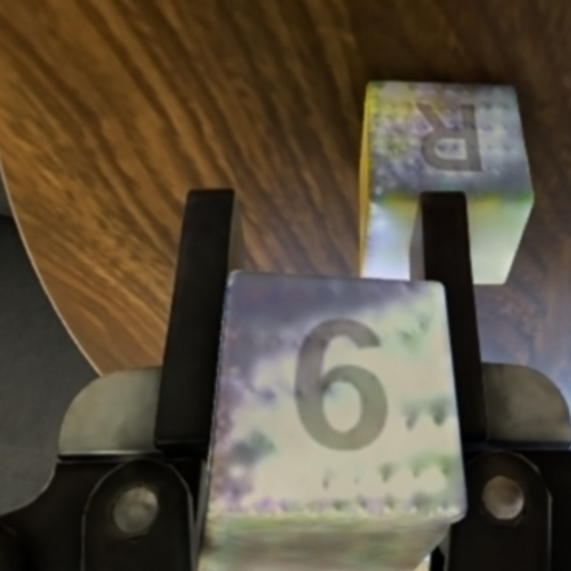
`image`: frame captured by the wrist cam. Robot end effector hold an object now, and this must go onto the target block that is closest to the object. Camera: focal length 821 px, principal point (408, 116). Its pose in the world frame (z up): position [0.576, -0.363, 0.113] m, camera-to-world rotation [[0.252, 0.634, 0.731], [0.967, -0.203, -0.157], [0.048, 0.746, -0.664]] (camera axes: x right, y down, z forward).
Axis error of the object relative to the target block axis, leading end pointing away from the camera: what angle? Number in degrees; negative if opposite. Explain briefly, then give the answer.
Leading end at (323, 324)
30 mm back along its center line: (322, 545)
If it were straight, that would be at (318, 545)
The difference has a component of 0.3 px further from the camera
At about 2.31 px/mm, that's 0.3 / 2.31 = 0.1 mm
Its back end leans asin(0.1 / 30) = 0° that way
Answer: 0

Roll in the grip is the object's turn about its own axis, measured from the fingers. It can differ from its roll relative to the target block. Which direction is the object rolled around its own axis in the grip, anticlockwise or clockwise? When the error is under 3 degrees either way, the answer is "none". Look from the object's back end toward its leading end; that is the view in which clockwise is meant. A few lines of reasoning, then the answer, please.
Across its leading end, its midline runs from (221, 318) to (420, 329)
Square in the fingers, that would run from (221, 326) to (422, 322)
So it's rolled about 9° clockwise
Answer: Clockwise

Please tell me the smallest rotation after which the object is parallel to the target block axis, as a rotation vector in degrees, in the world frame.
[1, 0, 0]

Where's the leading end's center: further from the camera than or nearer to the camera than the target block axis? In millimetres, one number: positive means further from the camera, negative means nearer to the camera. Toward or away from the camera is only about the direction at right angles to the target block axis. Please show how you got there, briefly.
Leading end at (323, 324), target block at (442, 245)
Gap along the axis ≈ 25.4 mm
Pushed straight on, it lands at (326, 186)
Its miss has a component of 64.0 px nearer to the camera
Scale that way ≈ 3.22 px/mm
Offset = 64.0 / 3.22 = 19.9 mm
Answer: -19.9

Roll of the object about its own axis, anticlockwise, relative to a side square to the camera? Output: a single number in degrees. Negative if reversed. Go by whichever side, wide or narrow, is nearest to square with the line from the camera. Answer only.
-9

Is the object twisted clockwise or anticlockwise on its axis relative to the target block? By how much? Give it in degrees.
8 degrees clockwise

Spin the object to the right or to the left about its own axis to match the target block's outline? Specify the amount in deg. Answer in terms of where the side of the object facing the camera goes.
8 degrees left

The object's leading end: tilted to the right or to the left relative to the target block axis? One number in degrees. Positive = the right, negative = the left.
-1

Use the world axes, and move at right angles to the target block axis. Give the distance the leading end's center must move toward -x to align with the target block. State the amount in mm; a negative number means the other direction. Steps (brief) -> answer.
Move to the right ≈ 20.2 mm, along [0.25, 0.97, 0.00]
Move further from the camera ≈ 19.9 mm, along [0.97, -0.25, 0.00]
x: 20.2 × 0.25 + 19.9 × 0.97 = 24.4 mm
Answer: -24.4

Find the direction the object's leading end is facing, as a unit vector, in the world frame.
[-0.01, -0.01, -1.00]
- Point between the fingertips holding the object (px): (326, 216)
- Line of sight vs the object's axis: 63 degrees
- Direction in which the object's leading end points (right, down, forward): [-0.06, -0.75, 0.66]
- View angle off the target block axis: 58 degrees
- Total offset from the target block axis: 28.3 mm
